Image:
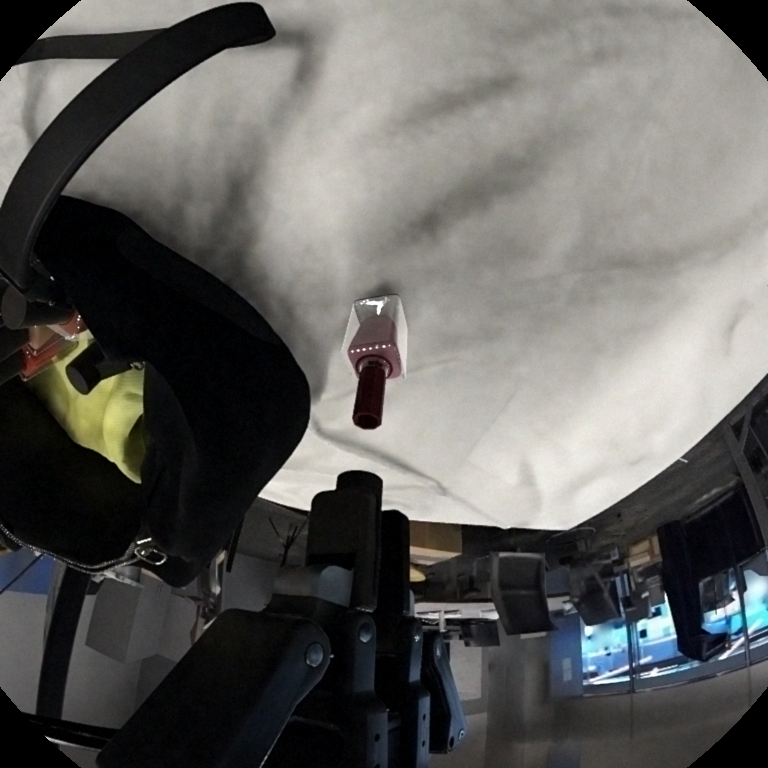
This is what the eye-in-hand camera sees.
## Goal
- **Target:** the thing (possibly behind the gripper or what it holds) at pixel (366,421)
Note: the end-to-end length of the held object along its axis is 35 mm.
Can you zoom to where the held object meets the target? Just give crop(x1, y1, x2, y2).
crop(310, 390, 440, 520)
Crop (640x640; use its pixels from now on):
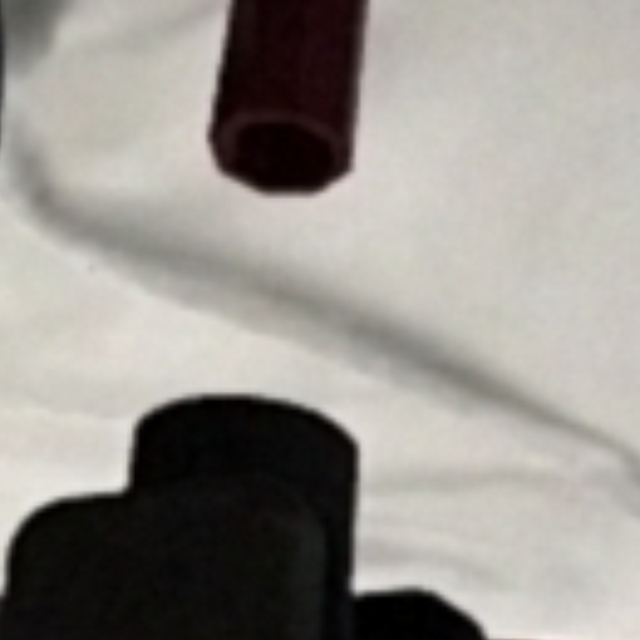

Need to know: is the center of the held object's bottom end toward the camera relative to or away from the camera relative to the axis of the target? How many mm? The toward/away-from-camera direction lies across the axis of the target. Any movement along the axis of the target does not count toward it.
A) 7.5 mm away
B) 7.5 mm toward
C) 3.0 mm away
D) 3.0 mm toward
D
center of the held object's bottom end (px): (246, 444)
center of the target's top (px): (279, 154)
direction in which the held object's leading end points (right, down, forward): [0.04, -0.74, 0.67]
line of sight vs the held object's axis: 64°
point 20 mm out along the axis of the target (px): (253, 357)
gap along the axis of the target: 29.1 mm
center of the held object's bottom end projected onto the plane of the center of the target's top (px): (285, 134)
